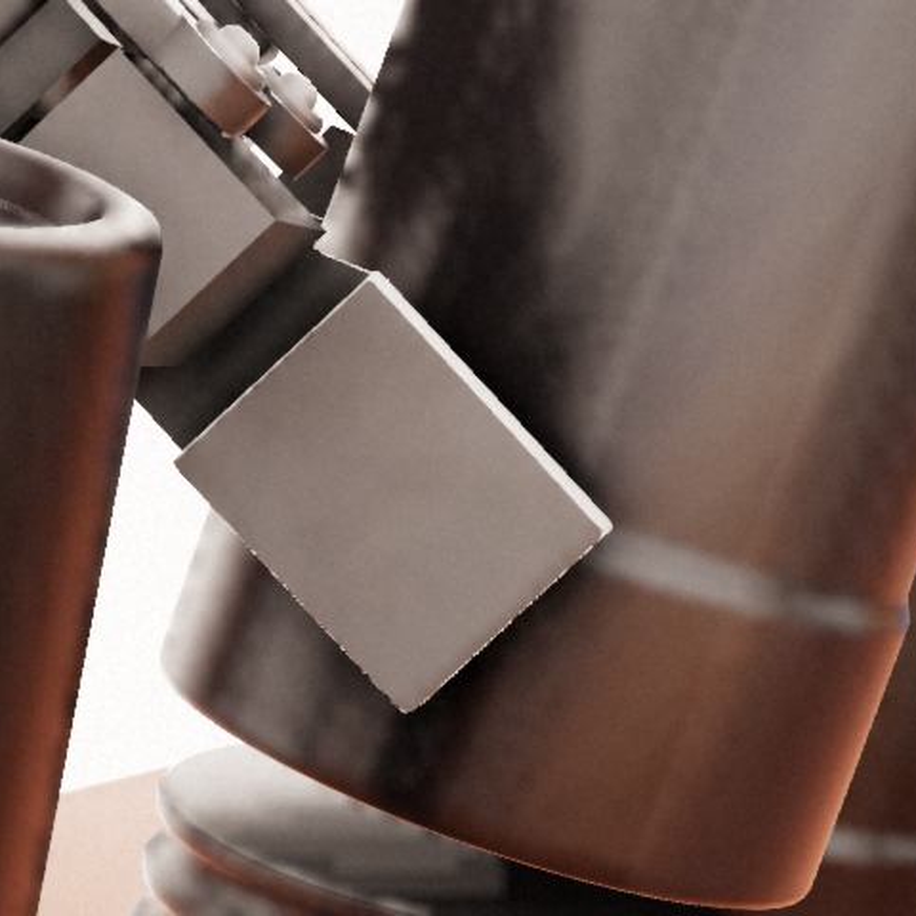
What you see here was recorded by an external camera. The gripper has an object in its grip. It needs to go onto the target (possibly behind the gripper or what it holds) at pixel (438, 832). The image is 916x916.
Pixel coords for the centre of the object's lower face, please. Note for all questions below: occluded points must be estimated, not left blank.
(483, 774)

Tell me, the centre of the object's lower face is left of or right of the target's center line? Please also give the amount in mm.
1.9 mm right

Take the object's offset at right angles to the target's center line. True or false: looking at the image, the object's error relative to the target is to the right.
True

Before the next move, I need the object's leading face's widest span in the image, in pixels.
690

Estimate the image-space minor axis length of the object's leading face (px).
138

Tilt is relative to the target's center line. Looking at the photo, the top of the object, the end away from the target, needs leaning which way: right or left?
left

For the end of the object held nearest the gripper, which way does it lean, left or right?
right

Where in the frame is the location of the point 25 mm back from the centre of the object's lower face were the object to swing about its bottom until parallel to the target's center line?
(571, 389)

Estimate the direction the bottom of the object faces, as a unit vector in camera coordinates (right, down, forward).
[-0.33, 0.94, 0.12]

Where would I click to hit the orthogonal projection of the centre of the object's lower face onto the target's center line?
(451, 774)

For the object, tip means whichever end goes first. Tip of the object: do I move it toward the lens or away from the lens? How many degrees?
Away from the lens, 3°

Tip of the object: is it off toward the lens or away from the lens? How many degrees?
Toward the lens, 3°

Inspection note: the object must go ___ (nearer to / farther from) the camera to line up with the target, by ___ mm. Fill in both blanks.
Nearer to, 1.9 mm

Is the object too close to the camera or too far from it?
Too far

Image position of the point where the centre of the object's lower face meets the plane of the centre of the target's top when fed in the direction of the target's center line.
(469, 830)

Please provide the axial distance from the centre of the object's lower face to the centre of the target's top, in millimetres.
3.8
